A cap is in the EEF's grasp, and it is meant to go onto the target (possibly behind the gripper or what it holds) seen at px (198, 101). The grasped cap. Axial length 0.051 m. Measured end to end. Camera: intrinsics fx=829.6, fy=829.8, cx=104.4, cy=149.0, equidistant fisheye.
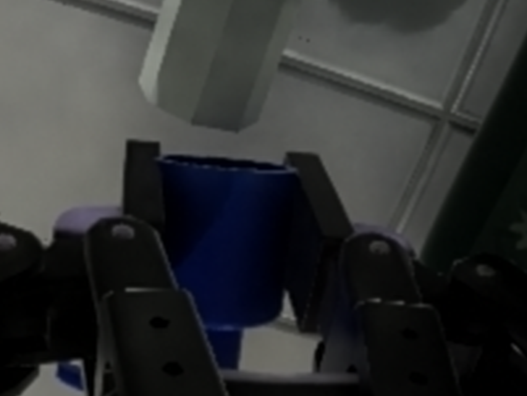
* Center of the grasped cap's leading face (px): x=225, y=162
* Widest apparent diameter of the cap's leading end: 147 px
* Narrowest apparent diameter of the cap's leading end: 12 px
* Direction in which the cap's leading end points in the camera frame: [0.07, -0.99, -0.07]
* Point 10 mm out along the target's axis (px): x=183, y=144
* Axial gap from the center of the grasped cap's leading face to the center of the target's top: 9.8 mm
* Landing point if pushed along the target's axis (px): x=241, y=120
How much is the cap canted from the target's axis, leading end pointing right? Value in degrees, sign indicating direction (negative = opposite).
-15
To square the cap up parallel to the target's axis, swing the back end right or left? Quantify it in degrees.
Left, 15°
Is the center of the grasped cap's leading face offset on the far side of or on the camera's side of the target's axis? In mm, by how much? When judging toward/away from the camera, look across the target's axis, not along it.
Camera's side, 1.6 mm
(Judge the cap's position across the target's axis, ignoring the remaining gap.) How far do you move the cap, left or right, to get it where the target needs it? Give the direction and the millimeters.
9.4 mm left
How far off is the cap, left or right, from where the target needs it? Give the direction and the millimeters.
9.4 mm right
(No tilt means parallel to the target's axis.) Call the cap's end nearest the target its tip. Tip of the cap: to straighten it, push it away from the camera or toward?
Toward
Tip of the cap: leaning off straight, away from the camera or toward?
Away
